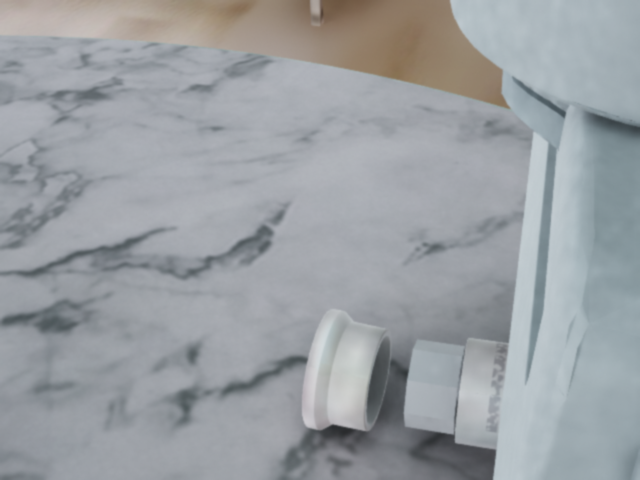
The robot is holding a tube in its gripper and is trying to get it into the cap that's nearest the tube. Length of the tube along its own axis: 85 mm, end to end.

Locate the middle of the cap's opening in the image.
x=378, y=380
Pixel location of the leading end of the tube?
x=410, y=382
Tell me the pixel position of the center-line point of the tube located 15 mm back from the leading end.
x=465, y=390
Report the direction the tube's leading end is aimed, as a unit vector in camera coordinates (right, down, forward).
[-0.97, -0.12, 0.20]
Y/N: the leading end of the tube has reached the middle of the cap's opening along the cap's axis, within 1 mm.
no
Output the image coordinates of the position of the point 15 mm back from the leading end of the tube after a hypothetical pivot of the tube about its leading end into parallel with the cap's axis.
x=464, y=394
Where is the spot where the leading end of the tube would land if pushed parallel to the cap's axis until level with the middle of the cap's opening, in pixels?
x=378, y=375
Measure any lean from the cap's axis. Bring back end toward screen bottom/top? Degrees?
Toward screen bottom, 3°
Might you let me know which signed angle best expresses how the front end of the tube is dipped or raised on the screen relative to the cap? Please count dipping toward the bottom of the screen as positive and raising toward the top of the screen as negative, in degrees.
+3°
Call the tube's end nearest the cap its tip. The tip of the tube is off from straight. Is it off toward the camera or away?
toward
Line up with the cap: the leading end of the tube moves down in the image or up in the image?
down
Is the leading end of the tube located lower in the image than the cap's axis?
no
